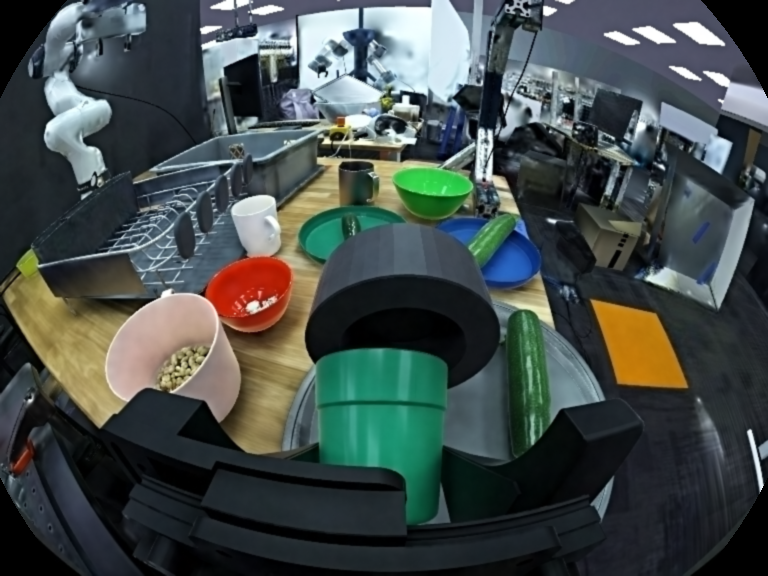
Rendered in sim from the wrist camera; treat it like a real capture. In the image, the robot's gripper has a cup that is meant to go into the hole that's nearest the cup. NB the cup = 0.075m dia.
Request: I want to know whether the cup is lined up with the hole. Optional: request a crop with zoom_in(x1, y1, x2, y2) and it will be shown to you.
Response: zoom_in(250, 210, 510, 470)
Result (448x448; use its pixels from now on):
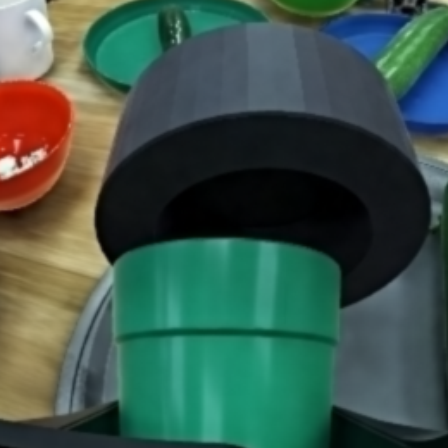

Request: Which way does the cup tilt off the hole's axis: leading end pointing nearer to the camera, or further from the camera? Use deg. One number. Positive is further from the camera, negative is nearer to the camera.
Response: -16

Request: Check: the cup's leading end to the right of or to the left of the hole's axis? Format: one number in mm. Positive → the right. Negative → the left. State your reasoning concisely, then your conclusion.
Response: Leading end at [226, 276], hole at [264, 245]
Gap along the axis ≈ 12.0 mm
Pushed straight in, it lands at [227, 247]
Its miss has a component of 36.7 px to the left
Scale that way ≈ 2.9 px/mm
Offset = 36.7 / 2.9 = 12.7 mm
Answer: -12.7

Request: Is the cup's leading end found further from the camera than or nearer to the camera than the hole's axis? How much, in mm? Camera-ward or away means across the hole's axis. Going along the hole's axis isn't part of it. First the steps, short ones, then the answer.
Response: Leading end at [226, 276], hole at [264, 245]
Gap along the axis ≈ 12.0 mm
Pushed straight in, it lands at [227, 247]
Its miss has a component of 2.0 px further from the camera
Scale that way ≈ 1.7 px/mm
Offset = 2.0 / 1.7 = 1.2 mm
Answer: 1.2 mm further

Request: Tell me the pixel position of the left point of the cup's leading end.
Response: [116, 274]

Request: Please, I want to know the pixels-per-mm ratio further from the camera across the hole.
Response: 1.7

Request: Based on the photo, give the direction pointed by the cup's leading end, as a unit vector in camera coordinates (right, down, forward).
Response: [0.01, -0.84, 0.54]

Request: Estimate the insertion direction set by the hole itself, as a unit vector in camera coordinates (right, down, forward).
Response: [0.02, -0.66, 0.75]
